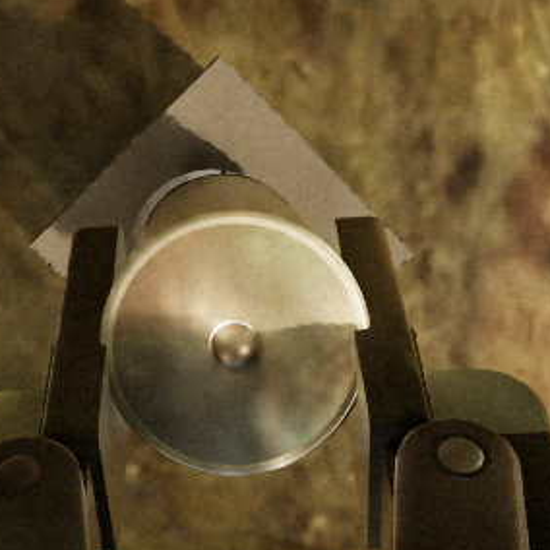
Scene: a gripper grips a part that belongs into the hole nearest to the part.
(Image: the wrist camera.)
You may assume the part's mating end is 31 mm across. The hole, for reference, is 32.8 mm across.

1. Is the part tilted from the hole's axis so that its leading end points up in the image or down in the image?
up
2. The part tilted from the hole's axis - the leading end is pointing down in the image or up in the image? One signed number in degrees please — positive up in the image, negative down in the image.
5
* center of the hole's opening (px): (211, 253)
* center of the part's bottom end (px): (223, 256)
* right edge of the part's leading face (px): (306, 256)
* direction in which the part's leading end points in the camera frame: [0.02, -0.14, 0.99]
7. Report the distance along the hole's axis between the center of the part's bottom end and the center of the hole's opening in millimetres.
Can't tell exactly when looking along the axis: roughly 0 to 22 mm. A side view would help.
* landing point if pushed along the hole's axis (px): (222, 254)
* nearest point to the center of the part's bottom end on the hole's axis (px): (211, 255)
